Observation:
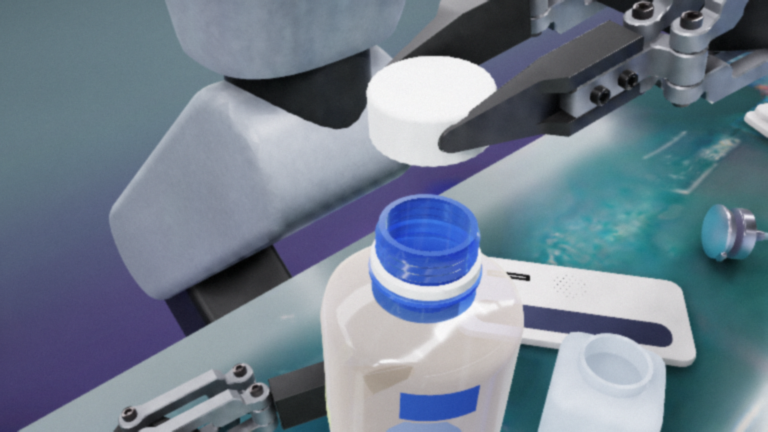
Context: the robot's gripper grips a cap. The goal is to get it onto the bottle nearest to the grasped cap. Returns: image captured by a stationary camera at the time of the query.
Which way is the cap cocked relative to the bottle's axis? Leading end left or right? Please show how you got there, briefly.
Leading end at (431, 130)
10 mm back along its center line: (431, 100)
If it were straight, that would be at (433, 100)
The difference has a component of 2.4 px left
At about 3.5 px/mm, that's 2.4 / 3.5 = 0.7 mm
Its top leans asin(0.7 / 10) = 4° that way, so its leading end points right
Answer: Right
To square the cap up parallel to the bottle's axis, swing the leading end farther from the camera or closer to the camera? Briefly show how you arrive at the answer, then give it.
If it were straight, the cap would be seen about 59° from end-on
It's seen about 57° from end-on
Its top leans 59 - 57 = 2° closer to the camera, so its leading end points farther from the camera
Answer: Closer
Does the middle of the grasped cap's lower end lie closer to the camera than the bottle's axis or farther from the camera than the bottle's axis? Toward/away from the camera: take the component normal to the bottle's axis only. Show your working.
Leading end at (431, 130), bottle at (428, 223)
Gap along the axis ≈ 24.4 mm
Pushed straight on, it lands at (426, 196)
Its miss has a component of 26.0 px farther from the camera
Scale that way ≈ 1.96 px/mm
Offset = 26.0 / 1.96 = 13.3 mm
Answer: Farther
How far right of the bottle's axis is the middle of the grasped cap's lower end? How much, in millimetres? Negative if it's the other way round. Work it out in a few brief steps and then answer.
Leading end at (431, 130), bottle at (428, 223)
Gap along the axis ≈ 24.4 mm
Pushed straight on, it lands at (426, 196)
Its miss has a component of 4.0 px left
Scale that way ≈ 3.24 px/mm
Offset = 4.0 / 3.24 = 1.2 mm
Answer: -1.2
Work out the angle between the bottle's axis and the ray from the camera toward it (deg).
52
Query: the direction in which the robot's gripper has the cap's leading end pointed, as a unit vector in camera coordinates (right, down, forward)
[0.05, 0.76, 0.64]
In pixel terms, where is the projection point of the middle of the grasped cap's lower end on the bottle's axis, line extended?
(433, 155)
